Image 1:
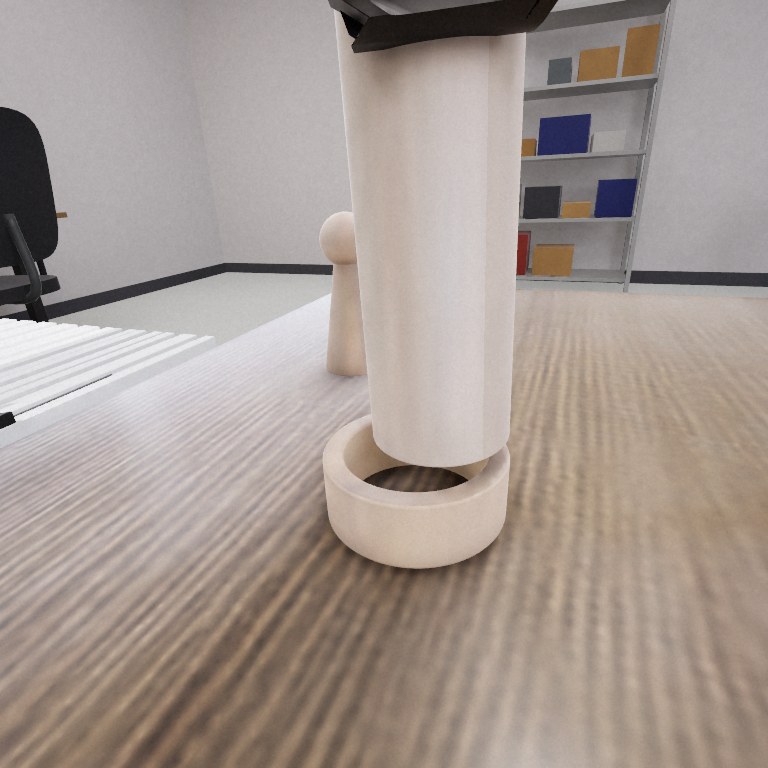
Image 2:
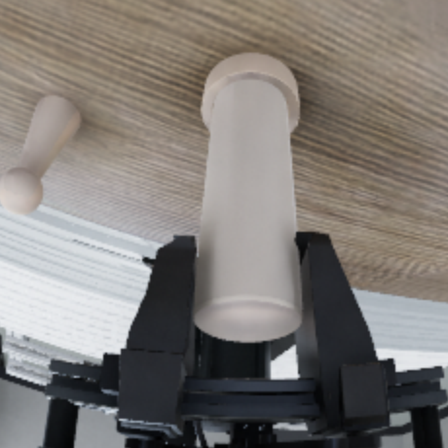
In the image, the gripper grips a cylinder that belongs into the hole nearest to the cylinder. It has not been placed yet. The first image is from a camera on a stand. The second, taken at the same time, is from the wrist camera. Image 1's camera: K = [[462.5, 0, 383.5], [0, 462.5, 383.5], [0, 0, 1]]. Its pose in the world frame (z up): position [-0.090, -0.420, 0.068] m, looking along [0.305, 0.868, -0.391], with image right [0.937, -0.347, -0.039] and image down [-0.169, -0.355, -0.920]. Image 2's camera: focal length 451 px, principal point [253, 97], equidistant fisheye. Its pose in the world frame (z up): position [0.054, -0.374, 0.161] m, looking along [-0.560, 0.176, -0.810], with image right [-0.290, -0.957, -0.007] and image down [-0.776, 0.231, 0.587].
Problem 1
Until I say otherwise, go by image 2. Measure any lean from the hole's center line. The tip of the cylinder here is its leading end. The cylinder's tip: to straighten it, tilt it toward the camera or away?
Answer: Away, by 2°.
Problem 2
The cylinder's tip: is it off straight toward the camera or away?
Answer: Toward, by 2°.
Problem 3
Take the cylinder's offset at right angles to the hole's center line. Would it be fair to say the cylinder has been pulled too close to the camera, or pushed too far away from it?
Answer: pulled
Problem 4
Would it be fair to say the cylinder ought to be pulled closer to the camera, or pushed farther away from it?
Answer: pushed
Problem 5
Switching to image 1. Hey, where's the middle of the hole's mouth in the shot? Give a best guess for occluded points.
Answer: [414, 447]
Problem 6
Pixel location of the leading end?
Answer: [440, 430]
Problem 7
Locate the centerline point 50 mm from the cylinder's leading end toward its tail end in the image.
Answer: [432, 180]
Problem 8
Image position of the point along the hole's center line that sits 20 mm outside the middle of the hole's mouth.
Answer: [413, 361]
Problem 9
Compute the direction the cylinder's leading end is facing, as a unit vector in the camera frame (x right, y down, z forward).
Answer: [0.07, 0.92, 0.40]
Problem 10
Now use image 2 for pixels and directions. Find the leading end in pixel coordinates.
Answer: [250, 108]
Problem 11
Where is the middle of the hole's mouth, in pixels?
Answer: [250, 113]
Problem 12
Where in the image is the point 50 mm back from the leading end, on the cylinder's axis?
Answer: [248, 208]
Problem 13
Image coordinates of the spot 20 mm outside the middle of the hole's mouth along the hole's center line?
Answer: [250, 146]
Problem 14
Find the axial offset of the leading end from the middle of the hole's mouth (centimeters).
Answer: 0.37 cm
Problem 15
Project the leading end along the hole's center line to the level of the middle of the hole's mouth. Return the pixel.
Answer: [250, 102]
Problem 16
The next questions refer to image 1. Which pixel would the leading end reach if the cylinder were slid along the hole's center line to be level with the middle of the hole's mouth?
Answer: [439, 445]
